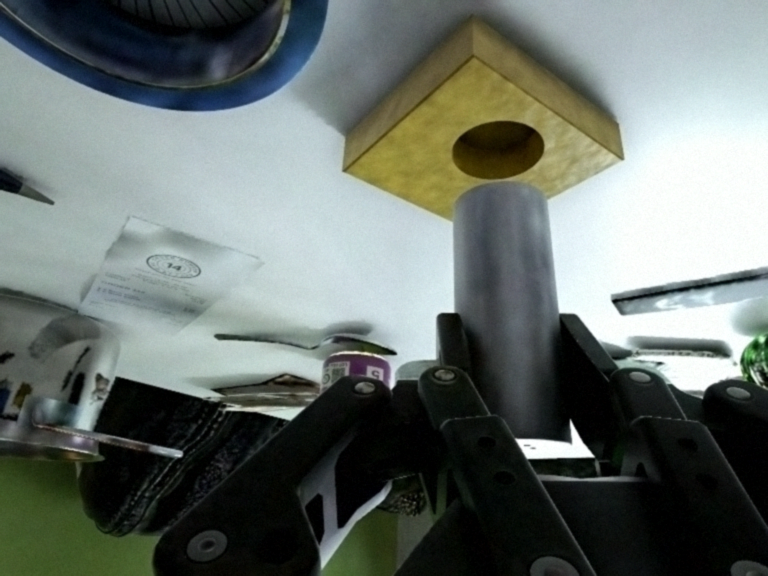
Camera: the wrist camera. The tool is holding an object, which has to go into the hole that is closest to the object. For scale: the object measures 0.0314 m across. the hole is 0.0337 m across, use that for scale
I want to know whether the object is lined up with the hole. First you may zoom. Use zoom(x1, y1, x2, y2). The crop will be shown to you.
zoom(300, 60, 750, 510)
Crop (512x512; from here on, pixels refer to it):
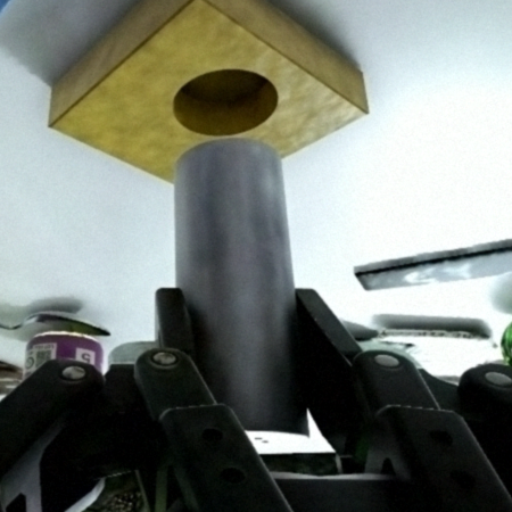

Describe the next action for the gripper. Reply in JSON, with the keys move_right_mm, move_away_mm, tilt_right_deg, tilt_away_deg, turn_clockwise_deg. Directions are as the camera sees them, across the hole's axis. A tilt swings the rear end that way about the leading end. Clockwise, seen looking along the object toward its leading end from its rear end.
{"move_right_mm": 0.1, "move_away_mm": 6.2, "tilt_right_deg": -1, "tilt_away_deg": 0, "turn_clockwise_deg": 0}
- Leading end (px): x=226, y=168
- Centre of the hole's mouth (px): x=224, y=105
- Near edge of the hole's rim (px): x=222, y=69
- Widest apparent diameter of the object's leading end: 108 px
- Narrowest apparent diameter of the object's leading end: 57 px
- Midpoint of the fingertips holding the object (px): x=230, y=319
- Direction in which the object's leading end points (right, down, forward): [0.04, -0.91, 0.41]
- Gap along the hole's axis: 28.4 mm
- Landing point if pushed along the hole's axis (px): x=223, y=92
